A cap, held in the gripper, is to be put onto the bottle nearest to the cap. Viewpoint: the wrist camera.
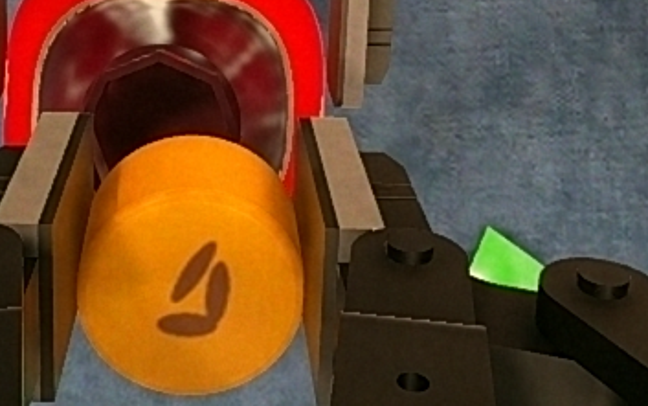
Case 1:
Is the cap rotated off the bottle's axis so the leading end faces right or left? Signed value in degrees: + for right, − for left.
1

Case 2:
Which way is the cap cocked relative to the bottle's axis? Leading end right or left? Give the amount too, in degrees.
right, 1°

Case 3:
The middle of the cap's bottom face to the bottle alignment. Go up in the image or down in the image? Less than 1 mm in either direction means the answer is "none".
up

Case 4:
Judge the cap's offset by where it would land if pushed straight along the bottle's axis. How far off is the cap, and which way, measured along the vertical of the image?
13.3 mm toward the bottom

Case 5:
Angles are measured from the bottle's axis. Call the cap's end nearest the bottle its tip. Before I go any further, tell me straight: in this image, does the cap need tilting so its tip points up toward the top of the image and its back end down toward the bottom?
No

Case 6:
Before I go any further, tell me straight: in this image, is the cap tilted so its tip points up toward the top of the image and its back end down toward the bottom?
Yes
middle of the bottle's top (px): [157, 135]
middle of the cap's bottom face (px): [192, 232]
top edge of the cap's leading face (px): [192, 134]
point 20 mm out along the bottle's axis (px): [153, 152]
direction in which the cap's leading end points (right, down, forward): [-0.03, -0.24, 0.97]
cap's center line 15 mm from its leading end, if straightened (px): [193, 254]
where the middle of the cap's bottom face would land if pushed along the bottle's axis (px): [192, 224]
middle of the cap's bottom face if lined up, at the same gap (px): [156, 140]
